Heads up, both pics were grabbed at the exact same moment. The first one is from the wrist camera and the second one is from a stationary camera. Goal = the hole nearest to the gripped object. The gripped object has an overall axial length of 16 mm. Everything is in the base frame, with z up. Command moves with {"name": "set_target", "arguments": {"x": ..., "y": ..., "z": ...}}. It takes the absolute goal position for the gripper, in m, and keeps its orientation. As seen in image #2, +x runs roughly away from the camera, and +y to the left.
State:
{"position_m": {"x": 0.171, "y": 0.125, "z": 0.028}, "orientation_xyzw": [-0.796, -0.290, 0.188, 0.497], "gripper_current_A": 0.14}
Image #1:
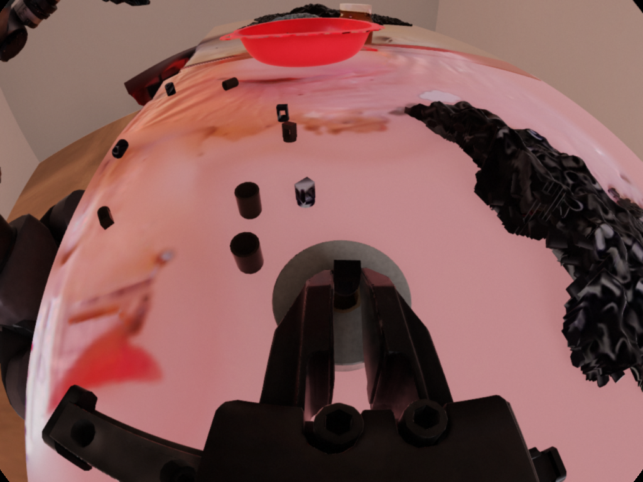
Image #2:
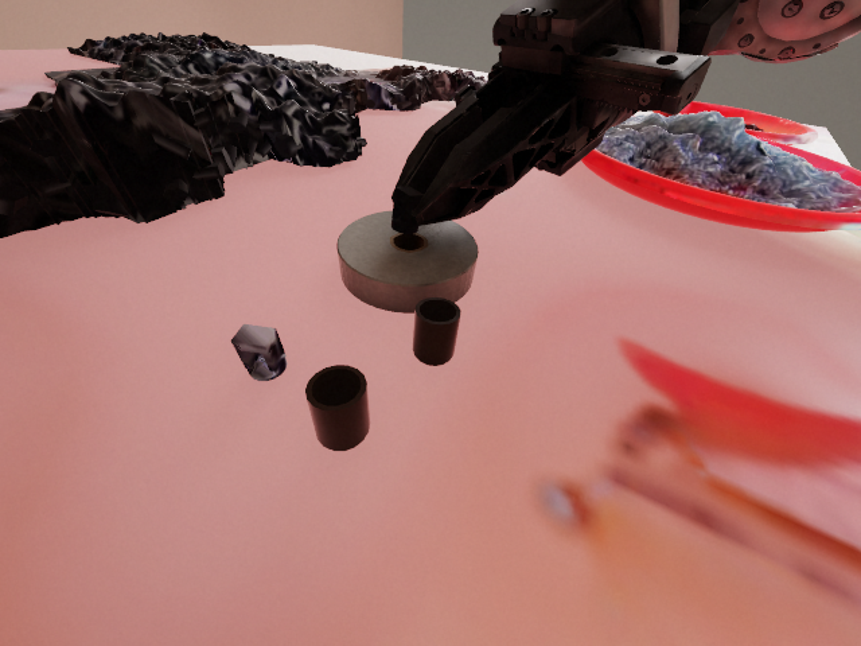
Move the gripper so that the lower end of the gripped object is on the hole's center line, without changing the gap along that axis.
{"name": "set_target", "arguments": {"x": 0.172, "y": 0.123, "z": 0.028}}
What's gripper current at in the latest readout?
0.14 A
